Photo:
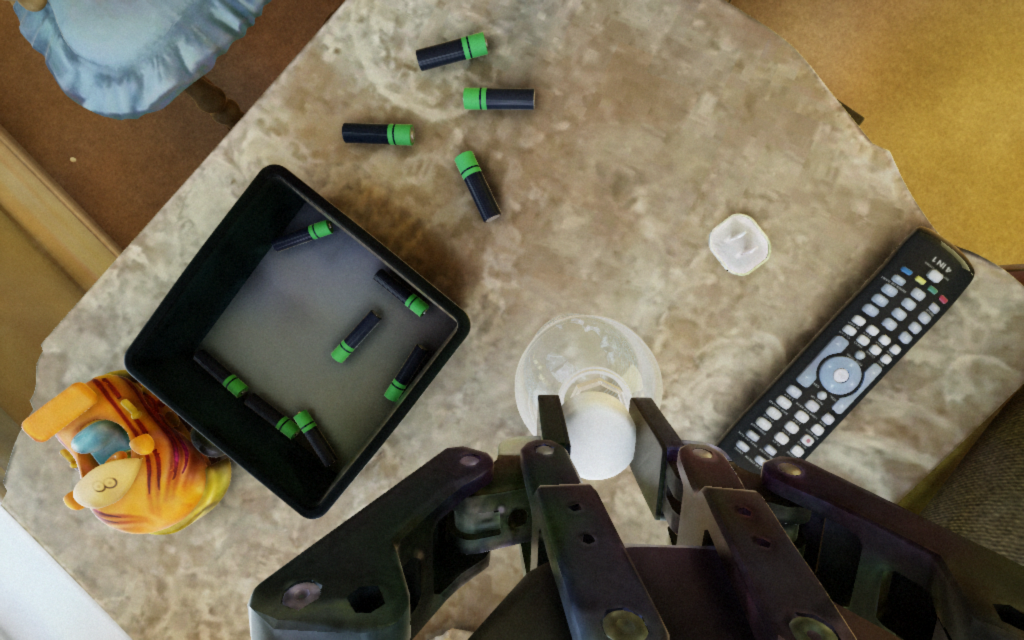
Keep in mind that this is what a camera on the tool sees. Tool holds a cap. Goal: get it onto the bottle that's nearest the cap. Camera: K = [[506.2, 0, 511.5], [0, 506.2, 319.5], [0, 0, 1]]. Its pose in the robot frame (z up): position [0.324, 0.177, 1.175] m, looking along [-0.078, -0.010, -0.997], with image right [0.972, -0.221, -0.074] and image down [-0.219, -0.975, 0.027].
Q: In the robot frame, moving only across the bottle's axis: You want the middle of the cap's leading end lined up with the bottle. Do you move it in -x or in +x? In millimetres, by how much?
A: +x, 3.7 mm

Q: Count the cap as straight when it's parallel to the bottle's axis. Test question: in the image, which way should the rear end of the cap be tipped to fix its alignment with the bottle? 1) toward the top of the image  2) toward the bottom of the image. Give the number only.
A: 1

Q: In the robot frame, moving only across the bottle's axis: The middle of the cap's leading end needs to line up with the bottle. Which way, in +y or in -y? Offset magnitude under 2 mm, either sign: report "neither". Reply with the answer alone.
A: +y

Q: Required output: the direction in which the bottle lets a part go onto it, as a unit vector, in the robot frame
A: [0.00, 0.00, -1.00]

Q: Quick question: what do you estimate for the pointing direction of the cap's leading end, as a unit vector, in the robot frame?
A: [-0.04, 0.19, -0.98]

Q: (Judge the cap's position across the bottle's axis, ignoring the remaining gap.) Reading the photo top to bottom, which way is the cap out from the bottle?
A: Toward the bottom

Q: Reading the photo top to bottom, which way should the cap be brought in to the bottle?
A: Toward the top

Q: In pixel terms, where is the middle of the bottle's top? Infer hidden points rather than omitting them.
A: (598, 412)

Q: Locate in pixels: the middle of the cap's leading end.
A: (591, 429)

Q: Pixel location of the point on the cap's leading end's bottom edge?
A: (590, 466)

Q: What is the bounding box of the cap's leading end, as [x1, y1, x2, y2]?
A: [551, 391, 632, 466]

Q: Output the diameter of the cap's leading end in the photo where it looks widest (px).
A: 81 px

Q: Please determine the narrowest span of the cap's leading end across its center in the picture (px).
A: 75 px

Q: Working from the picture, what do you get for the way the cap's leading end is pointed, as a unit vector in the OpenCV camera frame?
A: [-0.01, -0.20, 0.98]

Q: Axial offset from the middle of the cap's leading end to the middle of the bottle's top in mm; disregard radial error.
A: Hard to tell when looking along the axis: roughly 0 to 13 mm. A side view would settle it.

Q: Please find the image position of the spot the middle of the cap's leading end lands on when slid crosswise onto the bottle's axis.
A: (600, 415)

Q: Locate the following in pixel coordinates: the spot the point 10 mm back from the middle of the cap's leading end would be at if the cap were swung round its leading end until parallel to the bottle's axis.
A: (594, 437)

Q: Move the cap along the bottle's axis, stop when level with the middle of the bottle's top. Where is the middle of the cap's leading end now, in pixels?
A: (590, 425)

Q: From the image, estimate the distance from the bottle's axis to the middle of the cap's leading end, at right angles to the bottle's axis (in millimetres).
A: 5.4 mm
